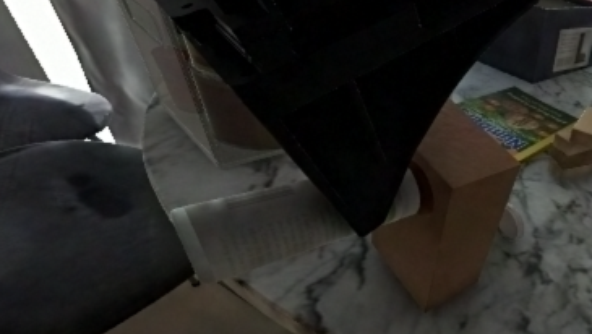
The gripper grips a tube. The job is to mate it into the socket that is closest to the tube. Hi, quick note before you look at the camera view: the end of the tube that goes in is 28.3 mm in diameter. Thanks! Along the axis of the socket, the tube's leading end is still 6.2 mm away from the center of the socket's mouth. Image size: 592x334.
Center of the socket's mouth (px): (416, 188)
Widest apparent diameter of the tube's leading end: 57 px
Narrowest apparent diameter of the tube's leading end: 25 px
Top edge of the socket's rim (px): (405, 160)
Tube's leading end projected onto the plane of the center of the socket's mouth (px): (415, 183)
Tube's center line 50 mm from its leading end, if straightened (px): (291, 223)
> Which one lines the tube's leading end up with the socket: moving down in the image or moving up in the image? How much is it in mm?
Down, 2.5 mm
